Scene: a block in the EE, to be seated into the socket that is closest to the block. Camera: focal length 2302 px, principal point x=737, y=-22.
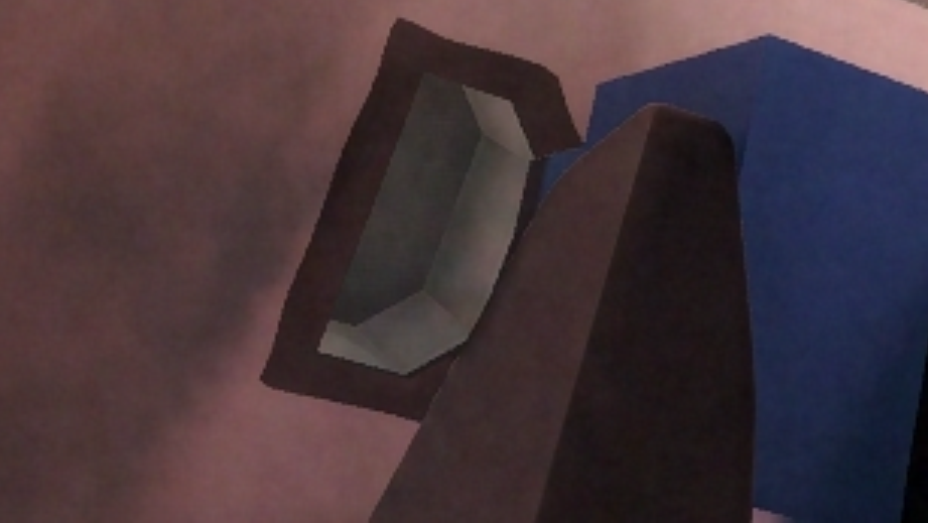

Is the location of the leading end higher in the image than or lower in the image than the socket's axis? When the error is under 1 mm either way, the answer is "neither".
neither
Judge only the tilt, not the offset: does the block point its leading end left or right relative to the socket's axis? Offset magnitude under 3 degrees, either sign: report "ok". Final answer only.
Left
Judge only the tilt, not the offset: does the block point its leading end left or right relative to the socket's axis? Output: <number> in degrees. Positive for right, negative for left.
-7
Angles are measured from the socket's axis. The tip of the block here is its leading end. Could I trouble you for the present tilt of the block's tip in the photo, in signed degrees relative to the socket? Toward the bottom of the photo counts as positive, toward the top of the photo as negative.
+19°
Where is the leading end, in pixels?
x=561, y=324
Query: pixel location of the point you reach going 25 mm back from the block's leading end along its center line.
x=812, y=290
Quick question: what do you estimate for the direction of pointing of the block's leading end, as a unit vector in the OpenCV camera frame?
[-0.52, 0.19, 0.83]
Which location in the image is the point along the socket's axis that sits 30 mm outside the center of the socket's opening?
x=633, y=384
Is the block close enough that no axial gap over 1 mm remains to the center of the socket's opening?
No
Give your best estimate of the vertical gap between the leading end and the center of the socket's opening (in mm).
18.8 mm
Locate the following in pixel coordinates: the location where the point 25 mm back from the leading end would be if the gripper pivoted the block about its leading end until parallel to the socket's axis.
x=765, y=482
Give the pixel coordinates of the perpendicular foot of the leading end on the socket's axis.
x=552, y=321
